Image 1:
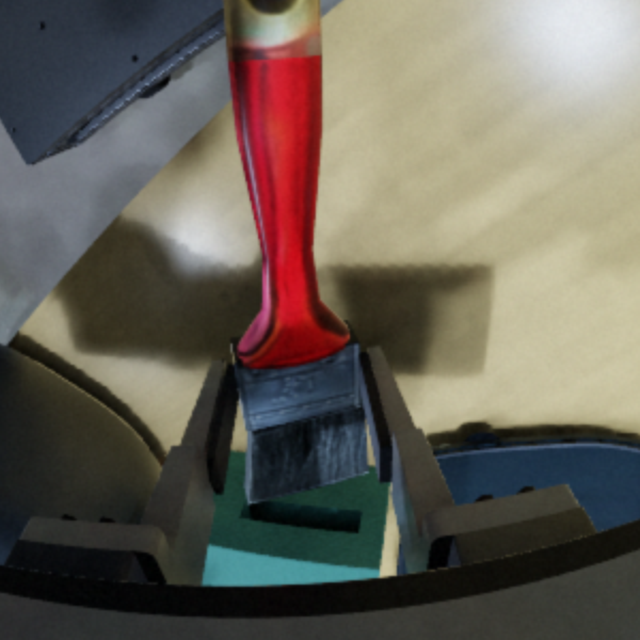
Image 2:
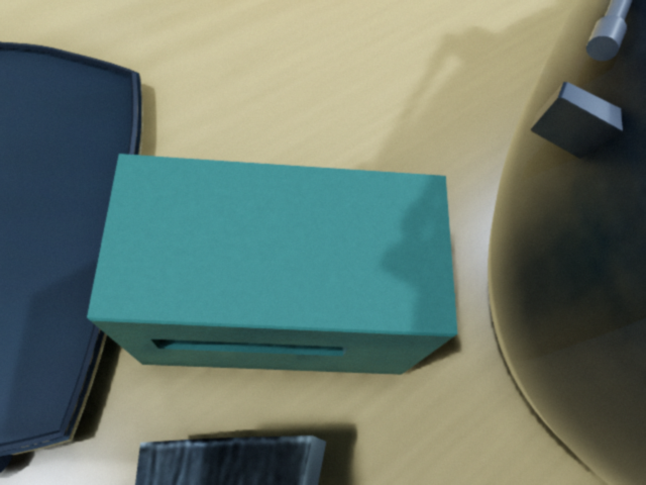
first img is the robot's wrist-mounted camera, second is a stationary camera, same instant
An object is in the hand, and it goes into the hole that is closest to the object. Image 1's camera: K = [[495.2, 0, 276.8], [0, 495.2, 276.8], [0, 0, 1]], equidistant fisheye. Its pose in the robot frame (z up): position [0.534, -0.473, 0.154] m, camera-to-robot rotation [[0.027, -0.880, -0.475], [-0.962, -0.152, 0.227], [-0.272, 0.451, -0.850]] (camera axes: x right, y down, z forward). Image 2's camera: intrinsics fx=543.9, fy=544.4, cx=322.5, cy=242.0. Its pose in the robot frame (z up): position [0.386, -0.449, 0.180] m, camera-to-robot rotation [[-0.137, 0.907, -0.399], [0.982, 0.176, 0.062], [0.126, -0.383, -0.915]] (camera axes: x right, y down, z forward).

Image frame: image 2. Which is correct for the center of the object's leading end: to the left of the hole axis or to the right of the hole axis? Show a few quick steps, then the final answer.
Leading end at (230, 440), hole at (251, 347)
Gap along the axis ≈ 23.3 mm
Pushed straight in, it lands at (238, 348)
Its miss has a component of 13.1 px to the left
Scale that way ≈ 3.78 px/mm
Offset = 13.1 / 3.78 = 3.5 mm
=> left

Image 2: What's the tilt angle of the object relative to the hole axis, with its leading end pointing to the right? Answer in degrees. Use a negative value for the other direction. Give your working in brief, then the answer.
Leading end at (230, 440)
10 mm back along its center line: (226, 484)
If it were straight, that would be at (226, 484)
The difference has a component of 0.9 px to the left
At about 4.17 px/mm, that's 0.9 / 4.17 = 0.2 mm
Its tail end leans asin(0.2 / 10) = 1° that way, so its leading end points to the right
=> 1

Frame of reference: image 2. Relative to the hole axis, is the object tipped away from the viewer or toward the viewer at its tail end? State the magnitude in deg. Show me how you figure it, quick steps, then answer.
If it were straight, the object would be seen about 87° from end-on
It's seen about 82° from end-on
Its tail end leans 87 - 82 = 5° toward the viewer, so its leading end points away from the viewer
=> toward, 5°

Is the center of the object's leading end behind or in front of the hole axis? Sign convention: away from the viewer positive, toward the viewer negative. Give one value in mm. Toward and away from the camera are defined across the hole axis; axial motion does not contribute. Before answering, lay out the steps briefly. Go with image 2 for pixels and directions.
Image 2: leading end at (230, 440), hole at (251, 347)
Image 1: leading end at (306, 481), hole at (300, 515)
Let g be the gap along the axis, d the offset away from image 2's camera, and s the offset to the right in image 2
s ≈ -3.5 mm
In image 2 it looks 23.0 mm out along the axis: 0.98 g + 0.2 d = 23.0
In image 1 it looks 13.5 mm out along the axis: 0.59 g + 0.76 d + 0.27 s = 13.5
Solving: g = 23.3 mm, d = 0.9 mm
=> 0.9

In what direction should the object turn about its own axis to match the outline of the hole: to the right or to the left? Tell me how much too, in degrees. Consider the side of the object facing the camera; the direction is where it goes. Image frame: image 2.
right, 27°

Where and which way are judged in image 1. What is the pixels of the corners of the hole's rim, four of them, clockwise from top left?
(246, 496), (362, 511), (358, 533), (239, 517)

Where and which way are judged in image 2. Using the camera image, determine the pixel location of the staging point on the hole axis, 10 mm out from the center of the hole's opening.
(248, 386)

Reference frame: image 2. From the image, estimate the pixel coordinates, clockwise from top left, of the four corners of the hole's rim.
(149, 338), (348, 347), (343, 356), (158, 348)

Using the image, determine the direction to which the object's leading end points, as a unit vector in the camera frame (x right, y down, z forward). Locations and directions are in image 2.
[0.03, -0.88, 0.48]

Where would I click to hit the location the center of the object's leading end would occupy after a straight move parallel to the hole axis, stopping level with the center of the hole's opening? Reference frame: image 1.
(309, 515)

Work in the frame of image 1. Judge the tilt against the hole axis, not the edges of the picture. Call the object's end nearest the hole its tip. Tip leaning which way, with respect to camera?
Away from the camera.

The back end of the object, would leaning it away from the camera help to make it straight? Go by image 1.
Yes
